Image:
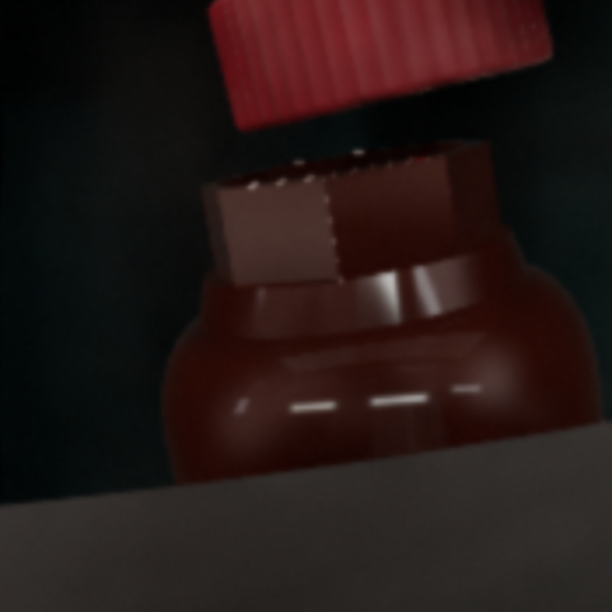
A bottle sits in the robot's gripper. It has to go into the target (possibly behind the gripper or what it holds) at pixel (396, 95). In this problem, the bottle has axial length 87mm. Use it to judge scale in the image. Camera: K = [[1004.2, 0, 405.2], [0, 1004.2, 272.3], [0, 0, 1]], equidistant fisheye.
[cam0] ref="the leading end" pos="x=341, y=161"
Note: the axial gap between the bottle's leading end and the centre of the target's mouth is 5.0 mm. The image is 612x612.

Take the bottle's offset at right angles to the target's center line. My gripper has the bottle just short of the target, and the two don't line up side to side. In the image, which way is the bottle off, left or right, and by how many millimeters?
Left, 7.0 mm
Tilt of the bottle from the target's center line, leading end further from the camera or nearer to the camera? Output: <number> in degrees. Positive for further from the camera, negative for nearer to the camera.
+0.5
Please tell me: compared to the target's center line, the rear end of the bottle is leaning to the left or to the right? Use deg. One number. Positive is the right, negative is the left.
-4.9
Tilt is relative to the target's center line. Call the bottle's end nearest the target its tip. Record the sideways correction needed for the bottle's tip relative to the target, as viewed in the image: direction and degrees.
Left, 4.9°
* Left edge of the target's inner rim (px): x=256, y=129
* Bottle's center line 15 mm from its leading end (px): x=365, y=309
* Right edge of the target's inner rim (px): x=535, y=62
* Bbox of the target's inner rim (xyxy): [258, 63, 535, 129]
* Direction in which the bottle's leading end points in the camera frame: [-0.15, -0.97, -0.18]
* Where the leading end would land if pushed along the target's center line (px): x=329, y=112
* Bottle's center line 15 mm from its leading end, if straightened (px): x=377, y=306
